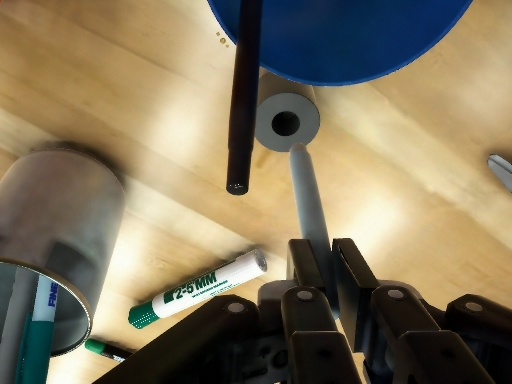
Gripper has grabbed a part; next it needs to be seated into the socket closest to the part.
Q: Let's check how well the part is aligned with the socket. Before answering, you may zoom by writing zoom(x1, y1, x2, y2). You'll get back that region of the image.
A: zoom(220, 80, 340, 200)
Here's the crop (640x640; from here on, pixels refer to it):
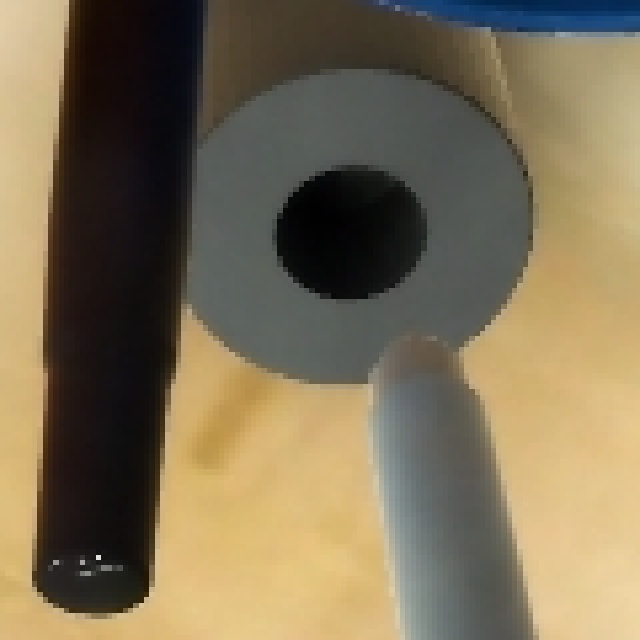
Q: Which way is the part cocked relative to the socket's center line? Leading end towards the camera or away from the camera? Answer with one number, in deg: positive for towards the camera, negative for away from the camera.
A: 0
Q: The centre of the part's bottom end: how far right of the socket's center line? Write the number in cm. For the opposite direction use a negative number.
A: 0.41
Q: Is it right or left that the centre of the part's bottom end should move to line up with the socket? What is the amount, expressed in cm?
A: left, 0.41 cm
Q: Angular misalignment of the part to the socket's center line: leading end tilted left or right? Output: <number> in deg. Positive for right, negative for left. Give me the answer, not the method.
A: -1
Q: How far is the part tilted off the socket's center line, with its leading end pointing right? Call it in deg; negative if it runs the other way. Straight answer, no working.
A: -1
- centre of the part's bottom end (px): [409, 333]
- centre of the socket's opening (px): [350, 234]
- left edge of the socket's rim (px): [275, 246]
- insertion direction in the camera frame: [-0.01, -0.62, 0.78]
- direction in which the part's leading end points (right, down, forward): [-0.03, -0.61, 0.79]
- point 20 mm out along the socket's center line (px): [365, 349]
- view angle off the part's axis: 33 degrees
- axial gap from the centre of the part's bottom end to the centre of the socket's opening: 1.57 cm
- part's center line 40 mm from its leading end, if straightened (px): [452, 611]
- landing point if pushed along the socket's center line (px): [396, 244]
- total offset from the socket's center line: 0.45 cm
